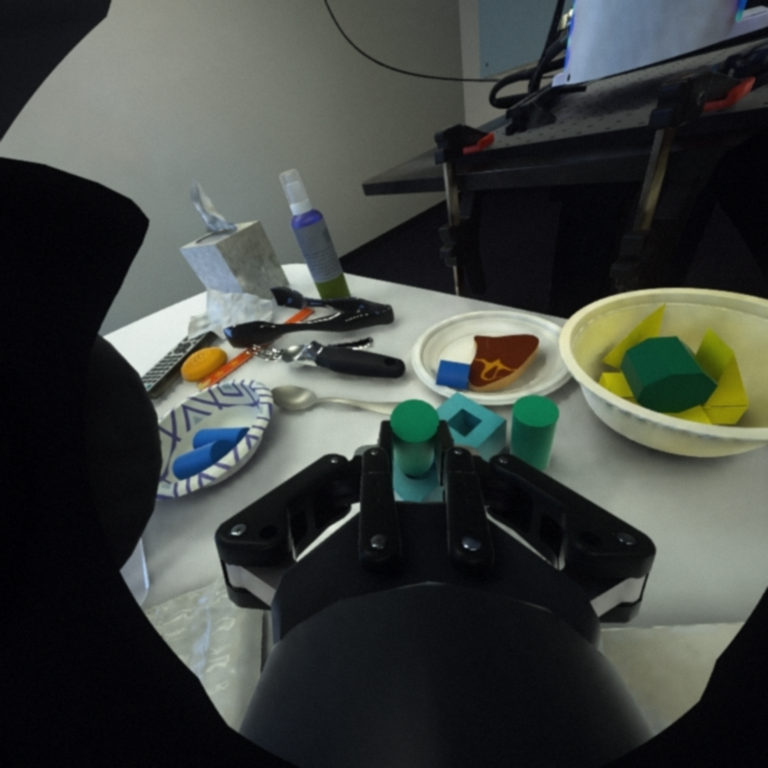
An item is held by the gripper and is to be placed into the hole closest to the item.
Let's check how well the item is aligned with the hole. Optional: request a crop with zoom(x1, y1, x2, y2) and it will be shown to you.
zoom(290, 360, 440, 510)
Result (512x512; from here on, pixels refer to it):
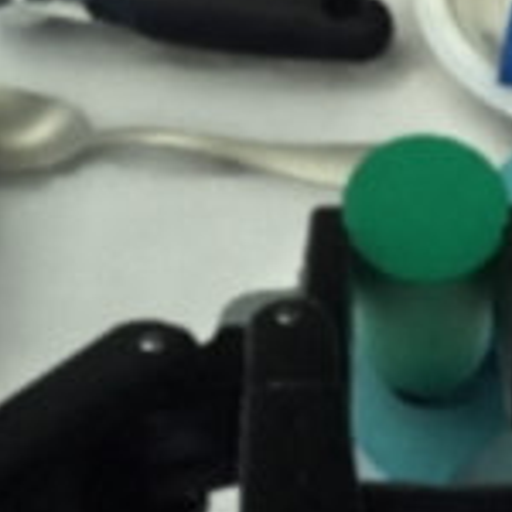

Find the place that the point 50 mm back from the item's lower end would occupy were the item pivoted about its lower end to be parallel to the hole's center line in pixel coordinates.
(371, 179)

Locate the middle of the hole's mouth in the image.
(440, 347)

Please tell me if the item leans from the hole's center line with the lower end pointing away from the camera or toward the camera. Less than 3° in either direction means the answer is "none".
Away

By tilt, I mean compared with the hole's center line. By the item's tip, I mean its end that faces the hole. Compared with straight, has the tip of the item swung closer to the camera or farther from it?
farther

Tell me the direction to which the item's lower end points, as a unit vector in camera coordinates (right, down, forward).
[0.07, 0.56, 0.83]

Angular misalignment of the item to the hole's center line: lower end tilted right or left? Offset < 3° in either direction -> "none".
Left

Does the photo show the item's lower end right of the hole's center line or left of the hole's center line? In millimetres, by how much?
Left, 2.7 mm

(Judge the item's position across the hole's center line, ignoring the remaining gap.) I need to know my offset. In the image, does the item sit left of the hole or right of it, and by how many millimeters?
Left of it, 2.7 mm

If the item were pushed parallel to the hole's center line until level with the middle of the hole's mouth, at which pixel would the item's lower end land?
(427, 347)

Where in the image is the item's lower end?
(421, 330)

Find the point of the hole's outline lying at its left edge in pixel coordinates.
(376, 368)

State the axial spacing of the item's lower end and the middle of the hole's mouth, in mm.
6.8 mm
